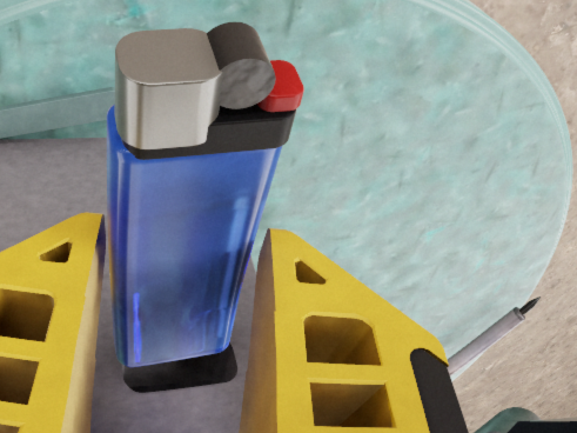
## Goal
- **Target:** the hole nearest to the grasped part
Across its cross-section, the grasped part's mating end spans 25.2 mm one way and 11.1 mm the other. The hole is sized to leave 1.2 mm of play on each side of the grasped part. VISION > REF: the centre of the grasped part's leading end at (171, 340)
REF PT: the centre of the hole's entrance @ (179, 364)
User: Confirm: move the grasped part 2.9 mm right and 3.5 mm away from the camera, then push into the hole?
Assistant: Not yet. Swing the grasped part's tail end 7° away from the camera, pivoting on its leading end. Then make that move, and guide it straight in.

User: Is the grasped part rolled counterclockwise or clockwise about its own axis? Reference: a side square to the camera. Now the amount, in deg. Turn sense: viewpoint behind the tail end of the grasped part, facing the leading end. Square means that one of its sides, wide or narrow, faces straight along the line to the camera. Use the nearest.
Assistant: Counterclockwise, 18°

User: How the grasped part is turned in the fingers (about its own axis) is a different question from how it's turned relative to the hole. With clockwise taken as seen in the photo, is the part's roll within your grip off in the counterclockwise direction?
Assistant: Yes

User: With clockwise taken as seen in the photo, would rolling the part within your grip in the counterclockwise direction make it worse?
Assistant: Yes
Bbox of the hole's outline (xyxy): [120, 338, 237, 392]
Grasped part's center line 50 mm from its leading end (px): (192, 198)
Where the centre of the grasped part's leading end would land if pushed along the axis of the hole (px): (164, 374)
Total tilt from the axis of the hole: 7°
